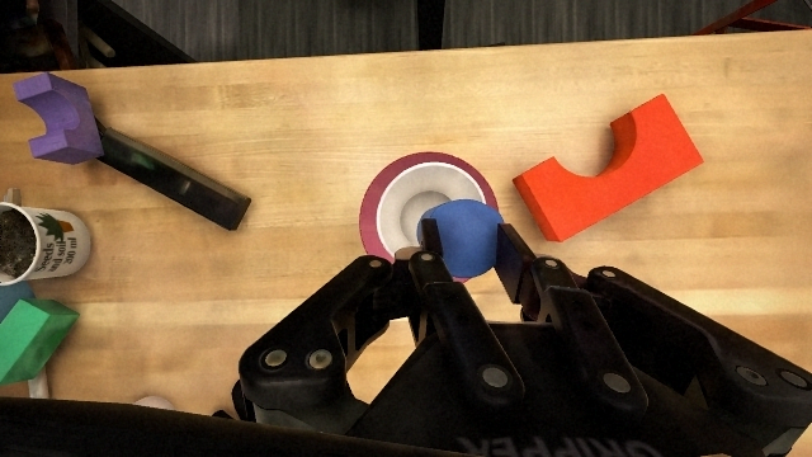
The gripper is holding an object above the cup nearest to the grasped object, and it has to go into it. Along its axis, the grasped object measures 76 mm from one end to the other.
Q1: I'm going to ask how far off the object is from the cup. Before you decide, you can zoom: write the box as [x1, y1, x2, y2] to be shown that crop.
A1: [320, 150, 560, 390]
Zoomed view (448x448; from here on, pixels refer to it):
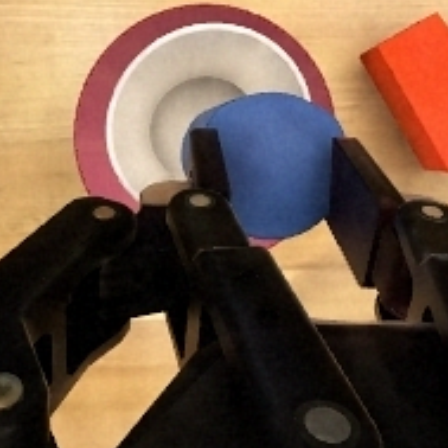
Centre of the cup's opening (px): x=208, y=124
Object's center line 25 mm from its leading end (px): x=245, y=157
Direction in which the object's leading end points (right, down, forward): [-0.04, -0.03, 1.00]
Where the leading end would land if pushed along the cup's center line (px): x=233, y=154
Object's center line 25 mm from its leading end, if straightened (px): x=238, y=155
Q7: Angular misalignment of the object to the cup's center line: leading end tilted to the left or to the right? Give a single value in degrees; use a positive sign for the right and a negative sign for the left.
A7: -5
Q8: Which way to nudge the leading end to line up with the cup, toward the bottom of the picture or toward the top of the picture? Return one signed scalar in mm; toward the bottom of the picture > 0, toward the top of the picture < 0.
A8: -11.3
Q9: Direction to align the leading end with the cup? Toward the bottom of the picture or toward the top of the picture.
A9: Up
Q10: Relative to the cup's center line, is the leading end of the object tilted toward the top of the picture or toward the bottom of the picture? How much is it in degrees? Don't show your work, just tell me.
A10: 2° up
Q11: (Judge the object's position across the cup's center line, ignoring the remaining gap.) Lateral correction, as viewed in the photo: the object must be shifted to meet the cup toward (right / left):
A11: Left
